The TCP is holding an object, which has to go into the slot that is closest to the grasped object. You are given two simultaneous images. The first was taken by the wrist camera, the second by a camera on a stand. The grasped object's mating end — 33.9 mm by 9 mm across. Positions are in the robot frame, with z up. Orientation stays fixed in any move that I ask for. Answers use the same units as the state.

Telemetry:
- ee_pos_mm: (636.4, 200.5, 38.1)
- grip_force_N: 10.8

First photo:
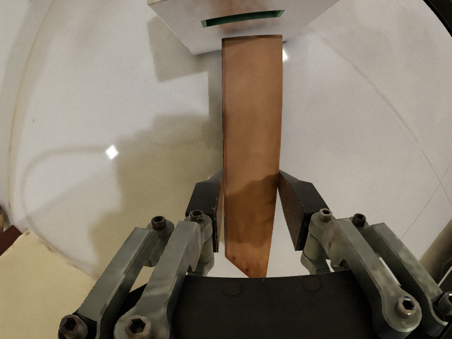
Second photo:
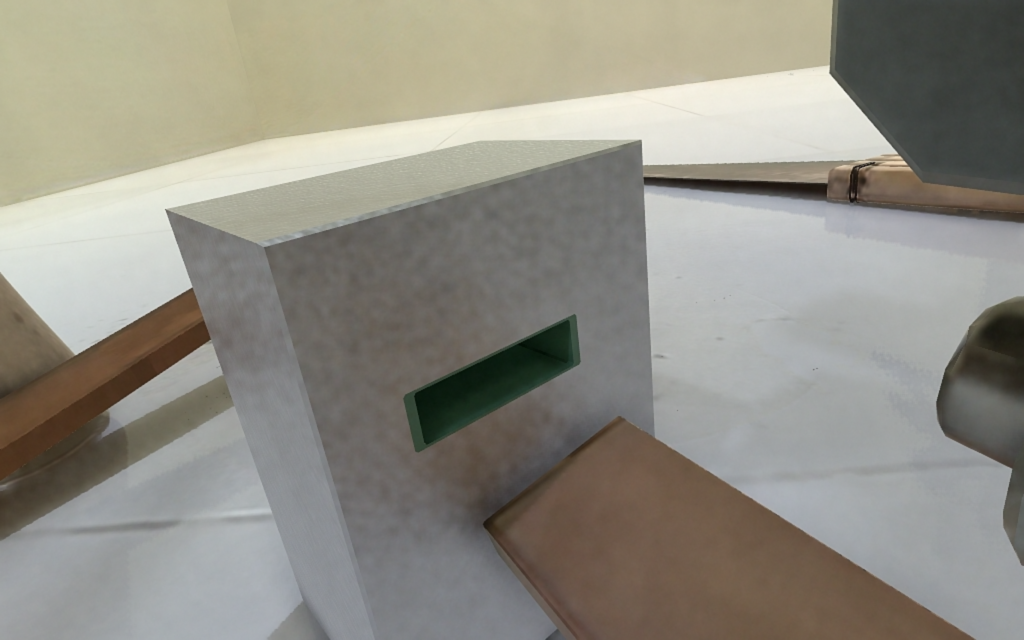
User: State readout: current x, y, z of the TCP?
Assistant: (636.4, 200.5, 38.1)
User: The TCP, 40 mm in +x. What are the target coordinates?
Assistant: (676.4, 200.5, 38.1)
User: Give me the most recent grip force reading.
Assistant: 10.8 N
